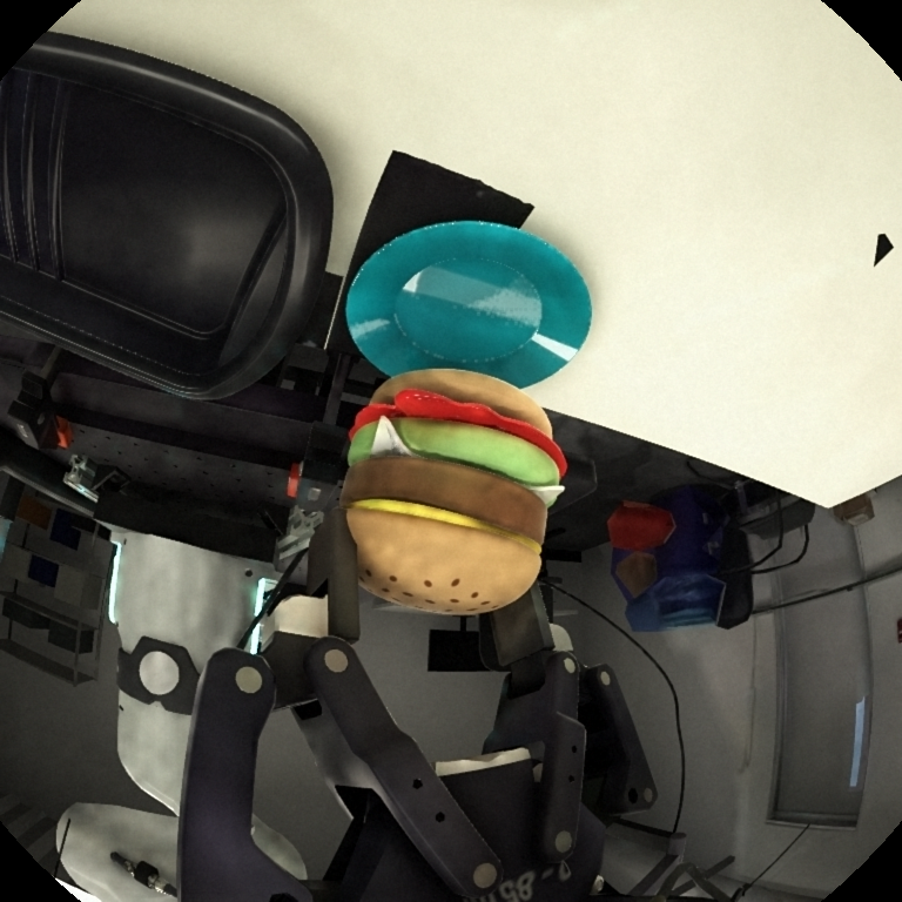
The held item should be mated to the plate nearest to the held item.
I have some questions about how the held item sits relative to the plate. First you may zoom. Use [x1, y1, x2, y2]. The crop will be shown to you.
[150, 190, 700, 740]
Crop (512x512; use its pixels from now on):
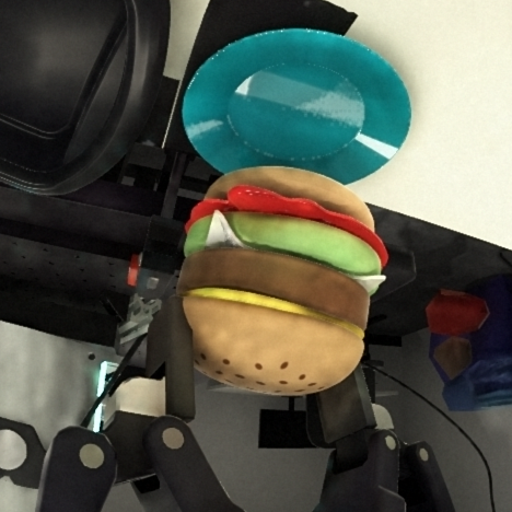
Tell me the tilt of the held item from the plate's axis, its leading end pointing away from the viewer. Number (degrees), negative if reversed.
-5
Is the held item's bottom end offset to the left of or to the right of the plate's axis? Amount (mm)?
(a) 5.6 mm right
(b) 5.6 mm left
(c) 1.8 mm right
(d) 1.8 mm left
d
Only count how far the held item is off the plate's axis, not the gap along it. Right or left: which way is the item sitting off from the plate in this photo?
left
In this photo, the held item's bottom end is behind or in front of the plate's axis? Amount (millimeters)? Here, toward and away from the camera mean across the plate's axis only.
Behind, 3.6 mm
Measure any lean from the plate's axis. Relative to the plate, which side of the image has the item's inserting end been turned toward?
Right
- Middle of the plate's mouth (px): [297, 127]
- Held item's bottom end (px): [291, 206]
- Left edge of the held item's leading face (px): [216, 194]
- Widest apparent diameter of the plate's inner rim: 214 px
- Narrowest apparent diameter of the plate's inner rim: 151 px
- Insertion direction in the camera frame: [0.04, -0.90, 0.44]
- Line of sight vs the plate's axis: 46°
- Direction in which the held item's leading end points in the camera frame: [0.19, -0.92, 0.35]
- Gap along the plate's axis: 38.7 mm
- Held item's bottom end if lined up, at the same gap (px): [296, 201]
